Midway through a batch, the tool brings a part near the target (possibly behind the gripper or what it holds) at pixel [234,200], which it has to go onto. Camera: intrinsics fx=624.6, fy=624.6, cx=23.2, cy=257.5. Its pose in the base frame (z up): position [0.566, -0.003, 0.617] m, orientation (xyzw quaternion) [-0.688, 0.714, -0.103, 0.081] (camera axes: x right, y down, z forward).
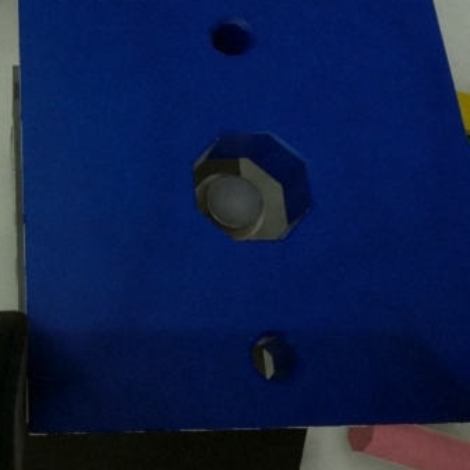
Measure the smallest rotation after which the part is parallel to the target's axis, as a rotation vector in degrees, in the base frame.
[1, -1, 0]
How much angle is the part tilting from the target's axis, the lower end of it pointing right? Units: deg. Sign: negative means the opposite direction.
1
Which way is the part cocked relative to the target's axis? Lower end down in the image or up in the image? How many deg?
1° down
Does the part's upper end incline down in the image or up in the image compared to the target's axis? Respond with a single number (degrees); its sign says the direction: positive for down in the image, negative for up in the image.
-1
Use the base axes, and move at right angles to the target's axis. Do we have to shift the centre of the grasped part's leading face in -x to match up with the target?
No
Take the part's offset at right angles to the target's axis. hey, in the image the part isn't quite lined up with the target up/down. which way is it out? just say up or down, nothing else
down
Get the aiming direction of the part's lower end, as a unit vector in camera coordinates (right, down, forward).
[-0.01, 0.28, 0.96]
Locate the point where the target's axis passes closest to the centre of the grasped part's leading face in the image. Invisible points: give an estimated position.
(237, 197)
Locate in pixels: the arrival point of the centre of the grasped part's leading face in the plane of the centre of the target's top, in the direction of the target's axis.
(228, 210)
